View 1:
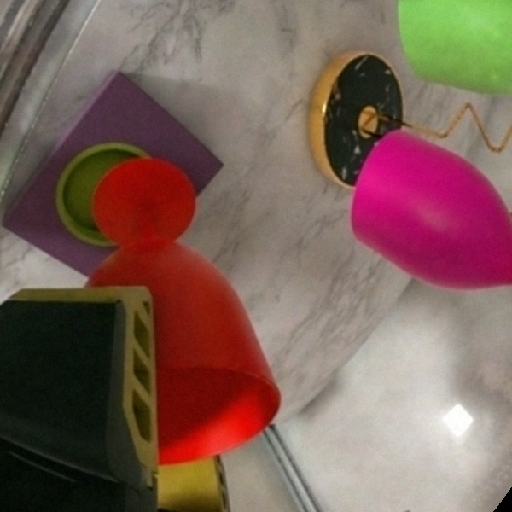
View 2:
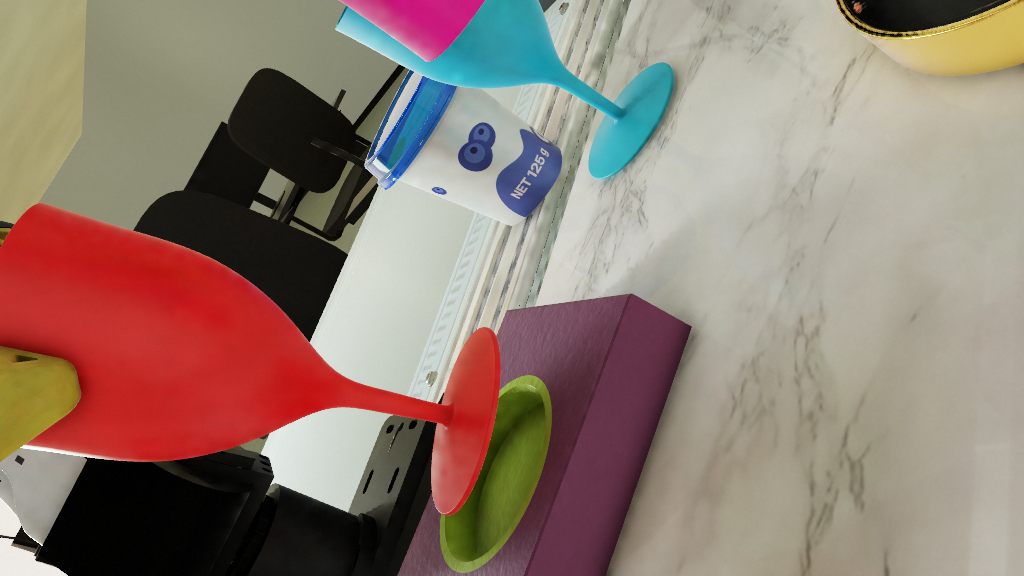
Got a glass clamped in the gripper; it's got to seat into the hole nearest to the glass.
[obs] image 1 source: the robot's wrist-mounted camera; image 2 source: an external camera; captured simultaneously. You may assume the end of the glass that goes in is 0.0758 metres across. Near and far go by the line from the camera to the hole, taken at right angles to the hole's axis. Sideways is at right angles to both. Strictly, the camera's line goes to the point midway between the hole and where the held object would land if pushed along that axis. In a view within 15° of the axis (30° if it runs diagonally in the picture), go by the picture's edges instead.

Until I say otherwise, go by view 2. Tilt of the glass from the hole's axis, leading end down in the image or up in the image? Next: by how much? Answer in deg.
Up, 11 degrees
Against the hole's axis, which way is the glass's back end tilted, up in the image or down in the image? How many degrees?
Down, 11 degrees
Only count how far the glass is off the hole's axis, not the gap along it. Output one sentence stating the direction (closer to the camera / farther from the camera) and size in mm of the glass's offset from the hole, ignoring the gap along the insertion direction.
The glass is 13.6 mm closer to the camera.
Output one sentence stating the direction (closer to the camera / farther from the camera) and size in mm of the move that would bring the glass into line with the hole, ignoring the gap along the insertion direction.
Move it 13.6 mm farther from the camera.
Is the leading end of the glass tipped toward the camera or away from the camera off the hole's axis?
Toward
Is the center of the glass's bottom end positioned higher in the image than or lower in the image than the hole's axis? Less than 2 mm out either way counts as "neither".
Higher
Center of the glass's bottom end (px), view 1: (144, 206)
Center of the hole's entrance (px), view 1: (112, 197)
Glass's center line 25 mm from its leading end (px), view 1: (146, 224)
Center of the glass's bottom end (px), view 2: (466, 419)
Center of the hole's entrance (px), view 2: (492, 469)
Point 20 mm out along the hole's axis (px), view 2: (452, 452)
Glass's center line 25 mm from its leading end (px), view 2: (406, 406)
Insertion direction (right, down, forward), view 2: [0.83, 0.44, 0.34]
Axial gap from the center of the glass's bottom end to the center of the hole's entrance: 25.3 mm
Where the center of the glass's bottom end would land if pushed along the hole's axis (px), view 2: (518, 443)
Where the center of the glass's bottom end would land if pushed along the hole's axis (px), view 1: (136, 194)
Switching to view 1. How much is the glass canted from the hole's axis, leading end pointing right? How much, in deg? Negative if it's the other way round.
+12
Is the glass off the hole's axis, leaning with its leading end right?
Yes
